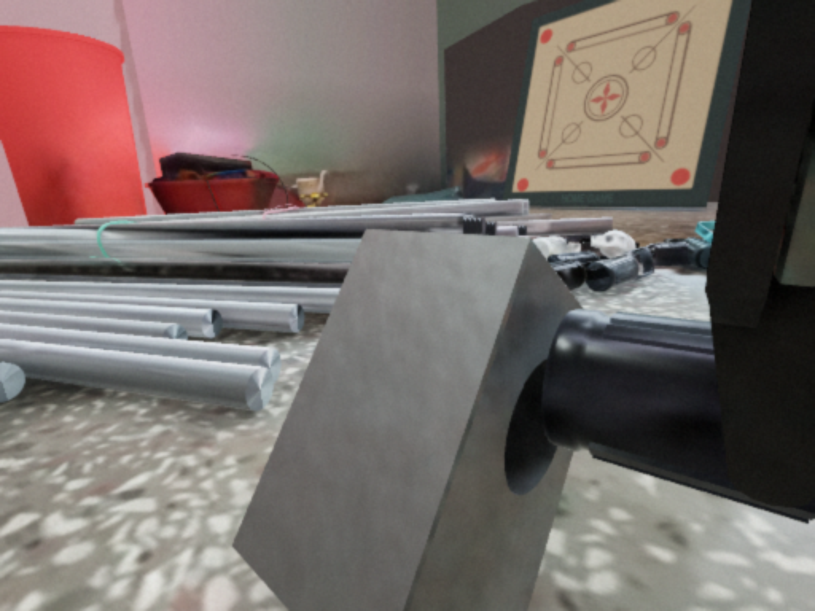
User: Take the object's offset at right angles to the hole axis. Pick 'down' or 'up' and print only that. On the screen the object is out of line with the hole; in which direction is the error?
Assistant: up
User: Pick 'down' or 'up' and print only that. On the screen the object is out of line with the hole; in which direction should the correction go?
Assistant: down
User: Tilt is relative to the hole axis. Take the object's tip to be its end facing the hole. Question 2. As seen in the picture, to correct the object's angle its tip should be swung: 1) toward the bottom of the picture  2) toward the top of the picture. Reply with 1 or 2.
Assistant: 2
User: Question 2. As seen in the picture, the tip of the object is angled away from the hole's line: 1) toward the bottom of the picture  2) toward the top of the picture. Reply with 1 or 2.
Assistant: 1
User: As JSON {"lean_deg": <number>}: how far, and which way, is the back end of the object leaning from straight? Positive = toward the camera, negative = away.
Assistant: {"lean_deg": -4}
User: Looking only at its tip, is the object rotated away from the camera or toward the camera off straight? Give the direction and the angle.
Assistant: Toward the camera, 4°
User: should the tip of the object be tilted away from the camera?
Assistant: yes
